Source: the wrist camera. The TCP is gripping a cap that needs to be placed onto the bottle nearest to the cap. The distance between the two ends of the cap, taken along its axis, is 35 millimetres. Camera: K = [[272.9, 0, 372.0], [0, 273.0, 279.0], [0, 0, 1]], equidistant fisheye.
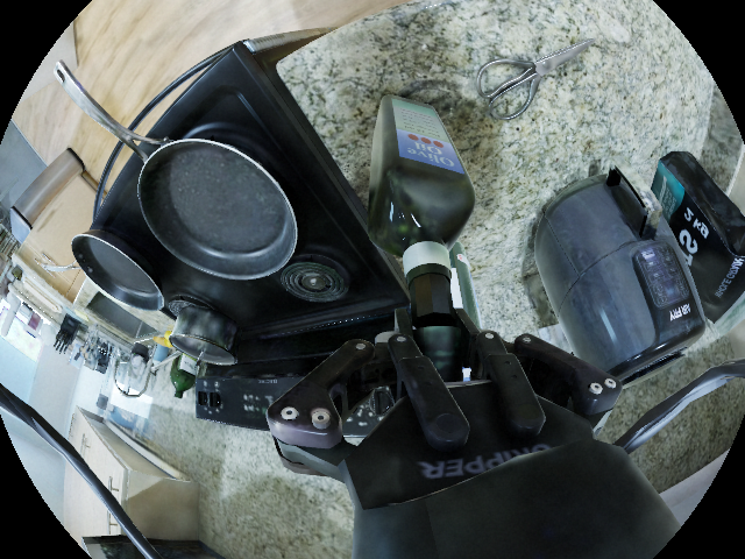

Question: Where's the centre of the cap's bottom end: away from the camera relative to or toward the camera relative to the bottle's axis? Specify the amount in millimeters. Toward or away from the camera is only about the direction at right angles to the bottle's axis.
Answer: Away, 0.3 mm
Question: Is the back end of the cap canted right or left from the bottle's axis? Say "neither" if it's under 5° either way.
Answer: neither
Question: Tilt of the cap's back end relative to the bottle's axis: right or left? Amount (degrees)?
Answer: Left, 2°
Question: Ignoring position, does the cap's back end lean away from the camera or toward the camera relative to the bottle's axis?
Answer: Away
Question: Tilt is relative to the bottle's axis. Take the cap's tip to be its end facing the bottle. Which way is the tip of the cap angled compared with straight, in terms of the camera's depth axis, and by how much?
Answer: Toward the camera, 13°
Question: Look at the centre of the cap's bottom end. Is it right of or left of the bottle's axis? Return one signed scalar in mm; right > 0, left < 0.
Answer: -0.5
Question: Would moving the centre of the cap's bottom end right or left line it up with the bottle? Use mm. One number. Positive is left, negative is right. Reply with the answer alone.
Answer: -0.5
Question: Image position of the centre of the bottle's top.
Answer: [433, 323]
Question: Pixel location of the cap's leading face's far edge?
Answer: [434, 337]
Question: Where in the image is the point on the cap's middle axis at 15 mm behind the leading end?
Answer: [435, 358]
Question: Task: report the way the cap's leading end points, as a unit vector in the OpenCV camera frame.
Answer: [0.01, -0.92, 0.40]
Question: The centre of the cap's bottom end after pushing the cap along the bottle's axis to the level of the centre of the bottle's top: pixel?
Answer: [433, 323]
